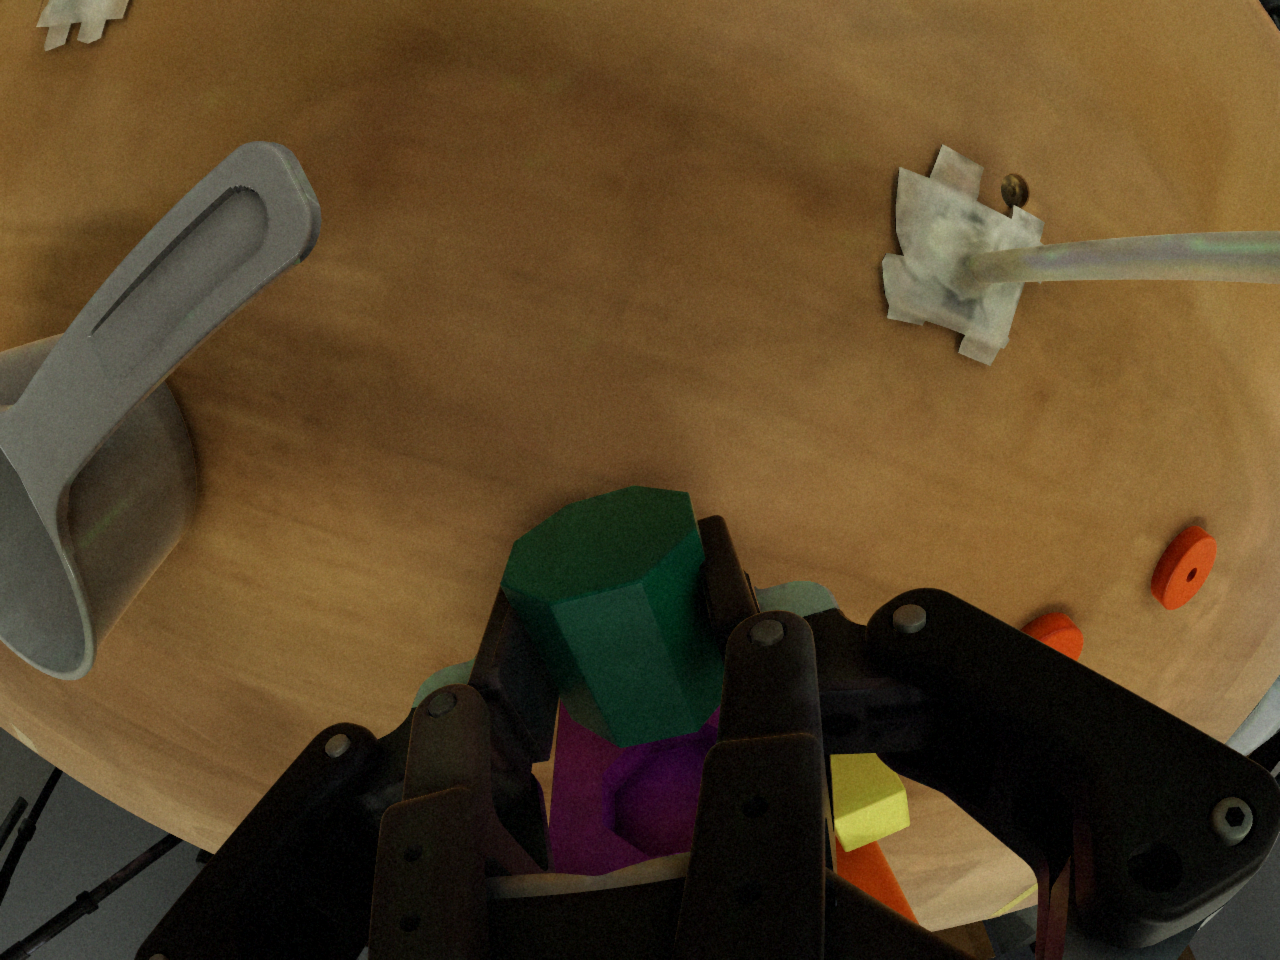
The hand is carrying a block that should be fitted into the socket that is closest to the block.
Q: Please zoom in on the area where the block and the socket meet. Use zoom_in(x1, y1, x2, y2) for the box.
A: zoom_in(390, 470, 880, 960)
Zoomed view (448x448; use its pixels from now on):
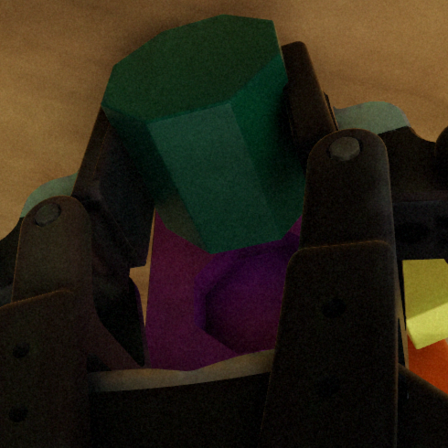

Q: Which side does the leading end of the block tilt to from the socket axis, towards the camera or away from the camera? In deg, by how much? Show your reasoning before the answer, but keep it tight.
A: Leading end at (241, 190)
30 mm back along its center line: (202, 91)
If it were straight, that would be at (203, 95)
The difference has a component of 4.6 px away from the camera
At about 2.65 px/mm, that's 4.6 / 2.65 = 1.7 mm
Its rear end leans asin(1.7 / 30) = 3° that way, so its leading end points towards the camera
Answer: towards, 3 degrees

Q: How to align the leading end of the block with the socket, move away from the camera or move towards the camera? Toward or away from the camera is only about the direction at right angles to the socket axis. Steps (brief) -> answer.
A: Leading end at (241, 190), socket at (262, 287)
Gap along the axis ≈ 29.3 mm
Pushed straight in, it lands at (269, 257)
Its miss has a component of 25.3 px away from the camera
Scale that way ≈ 2.89 px/mm
Offset = 25.3 / 2.89 = 8.8 mm
Answer: towards

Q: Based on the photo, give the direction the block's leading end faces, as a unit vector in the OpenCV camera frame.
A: [0.29, 0.88, 0.39]
